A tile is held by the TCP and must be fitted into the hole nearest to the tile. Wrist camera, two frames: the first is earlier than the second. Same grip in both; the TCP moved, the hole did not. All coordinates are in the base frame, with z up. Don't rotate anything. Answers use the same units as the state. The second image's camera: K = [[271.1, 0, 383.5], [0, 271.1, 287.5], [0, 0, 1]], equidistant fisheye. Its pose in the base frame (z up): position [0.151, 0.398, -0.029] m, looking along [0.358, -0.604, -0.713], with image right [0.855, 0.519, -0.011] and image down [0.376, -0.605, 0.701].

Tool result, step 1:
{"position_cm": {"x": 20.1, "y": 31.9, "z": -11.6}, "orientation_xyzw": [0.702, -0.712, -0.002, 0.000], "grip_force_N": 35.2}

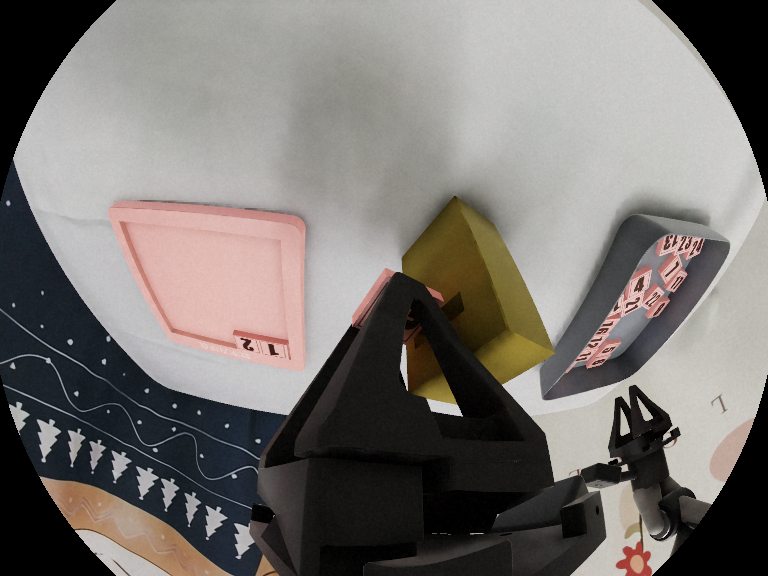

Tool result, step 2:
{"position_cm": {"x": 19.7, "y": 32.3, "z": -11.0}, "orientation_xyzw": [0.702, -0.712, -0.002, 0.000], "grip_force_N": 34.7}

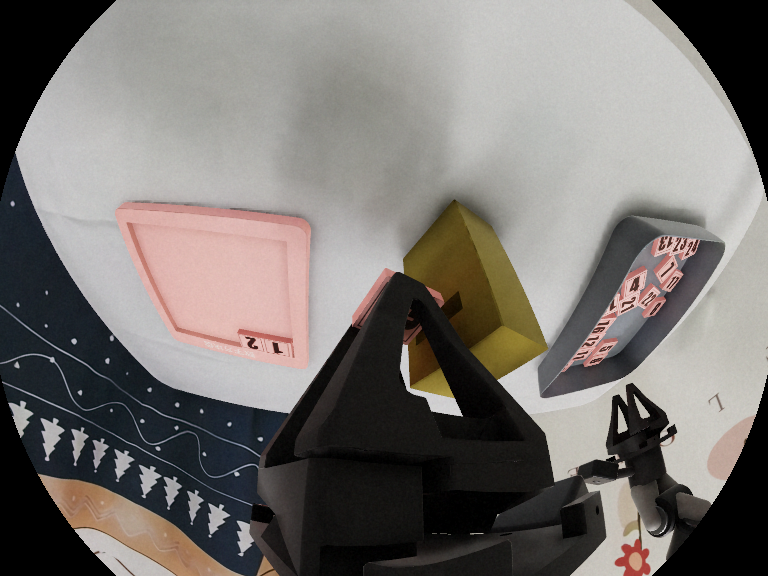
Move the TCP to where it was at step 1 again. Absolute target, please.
{"x": 20.1, "y": 31.9, "z": -11.6}

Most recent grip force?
34.7 N
